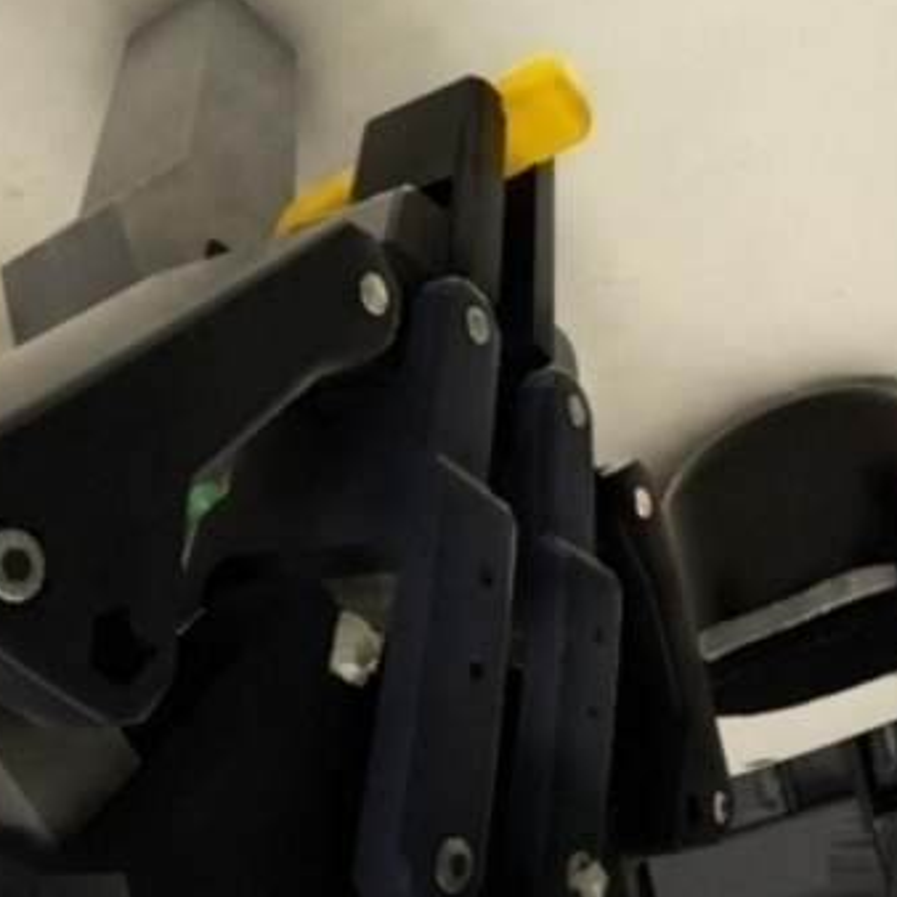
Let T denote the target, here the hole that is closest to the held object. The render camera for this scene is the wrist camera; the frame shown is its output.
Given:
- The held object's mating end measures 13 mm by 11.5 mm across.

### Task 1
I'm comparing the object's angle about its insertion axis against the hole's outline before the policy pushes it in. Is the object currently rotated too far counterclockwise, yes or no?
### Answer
No.
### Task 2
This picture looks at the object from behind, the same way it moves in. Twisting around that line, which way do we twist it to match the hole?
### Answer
Counterclockwise.
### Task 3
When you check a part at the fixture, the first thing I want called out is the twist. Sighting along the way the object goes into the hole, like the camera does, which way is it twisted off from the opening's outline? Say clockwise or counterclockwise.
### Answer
clockwise
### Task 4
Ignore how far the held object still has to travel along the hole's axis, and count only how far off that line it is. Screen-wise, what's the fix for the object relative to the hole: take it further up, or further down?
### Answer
Take it further down on the screen.
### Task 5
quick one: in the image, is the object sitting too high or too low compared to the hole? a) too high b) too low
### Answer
a
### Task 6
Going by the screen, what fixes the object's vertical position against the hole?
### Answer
Bring it lower
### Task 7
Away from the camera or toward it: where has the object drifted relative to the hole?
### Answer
Away from it
